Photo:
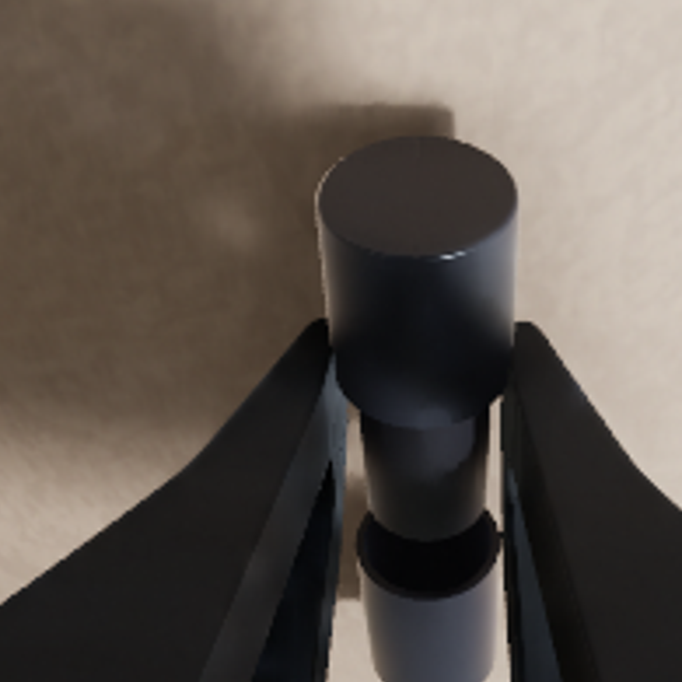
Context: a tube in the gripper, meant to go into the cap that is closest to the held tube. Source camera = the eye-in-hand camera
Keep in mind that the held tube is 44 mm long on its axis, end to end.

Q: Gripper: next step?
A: Shift the tube 2 mm farther from the camera. Then push it straight in.
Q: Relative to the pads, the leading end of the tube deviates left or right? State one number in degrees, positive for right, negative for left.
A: 0.8
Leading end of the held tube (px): x=427, y=492
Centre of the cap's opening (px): x=427, y=540
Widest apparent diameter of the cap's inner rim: 128 px
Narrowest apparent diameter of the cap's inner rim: 101 px
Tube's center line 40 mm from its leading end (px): x=418, y=222
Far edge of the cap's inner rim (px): x=425, y=491
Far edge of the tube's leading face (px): x=424, y=446
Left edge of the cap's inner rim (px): x=363, y=542
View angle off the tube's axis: 36.1 degrees
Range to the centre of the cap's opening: 13.3 cm
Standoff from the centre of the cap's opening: 12 mm
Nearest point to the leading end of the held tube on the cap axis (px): x=424, y=482
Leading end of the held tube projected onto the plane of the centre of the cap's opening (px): x=429, y=550
